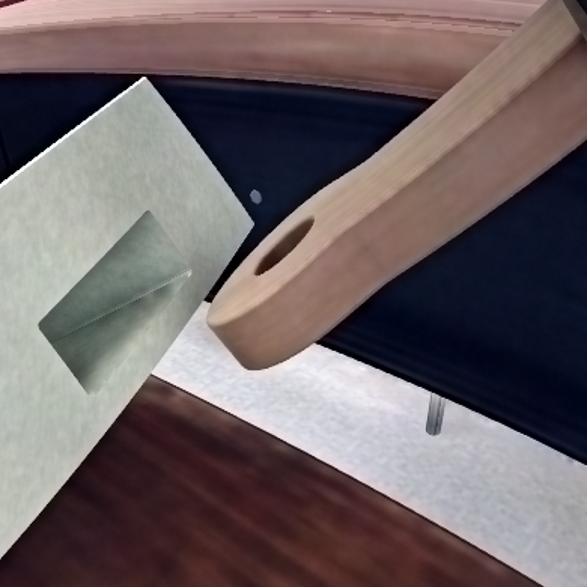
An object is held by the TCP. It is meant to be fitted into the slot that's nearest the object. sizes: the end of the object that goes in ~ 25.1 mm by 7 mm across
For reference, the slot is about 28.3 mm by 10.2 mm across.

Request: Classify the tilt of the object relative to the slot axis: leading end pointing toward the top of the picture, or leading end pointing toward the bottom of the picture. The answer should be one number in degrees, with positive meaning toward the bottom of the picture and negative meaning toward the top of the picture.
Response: 8

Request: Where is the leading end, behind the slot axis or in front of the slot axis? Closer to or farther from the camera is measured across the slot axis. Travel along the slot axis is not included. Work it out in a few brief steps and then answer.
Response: Leading end at (231, 319), slot at (124, 294)
Gap along the axis ≈ 5.6 mm
Pushed straight in, it lands at (198, 333)
Its miss has a component of 52.3 px away from the viewer
Scale that way ≈ 4.99 px/mm
Offset = 52.3 / 4.99 = 10.5 mm
So: behind

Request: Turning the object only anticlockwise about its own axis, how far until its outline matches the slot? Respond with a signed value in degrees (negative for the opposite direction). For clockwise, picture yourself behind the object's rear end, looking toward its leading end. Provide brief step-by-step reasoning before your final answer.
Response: Across its leading end, its midline runs from (213, 298) to (249, 340)
Matched to the slot, that would run from (213, 298) to (248, 340)
So it's rolled about 1° anticlockwise
So: -1

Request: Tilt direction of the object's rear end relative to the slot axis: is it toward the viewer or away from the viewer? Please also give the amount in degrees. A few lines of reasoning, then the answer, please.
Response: If it were straight, the object would be seen about 56° from end-on
It's seen about 54° from end-on
Its rear end leans 56 - 54 = 2° toward the viewer, so its leading end points away from the viewer
So: toward, 2 deg

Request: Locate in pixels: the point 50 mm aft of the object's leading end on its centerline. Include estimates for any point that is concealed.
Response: (564, 66)

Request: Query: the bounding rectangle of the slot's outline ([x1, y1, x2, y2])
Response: [36, 208, 193, 400]

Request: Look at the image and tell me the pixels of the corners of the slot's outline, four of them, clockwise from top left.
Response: (148, 208), (193, 271), (91, 400), (36, 324)

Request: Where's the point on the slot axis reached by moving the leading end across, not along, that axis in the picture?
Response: (157, 277)

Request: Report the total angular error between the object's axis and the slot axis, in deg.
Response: 9 deg
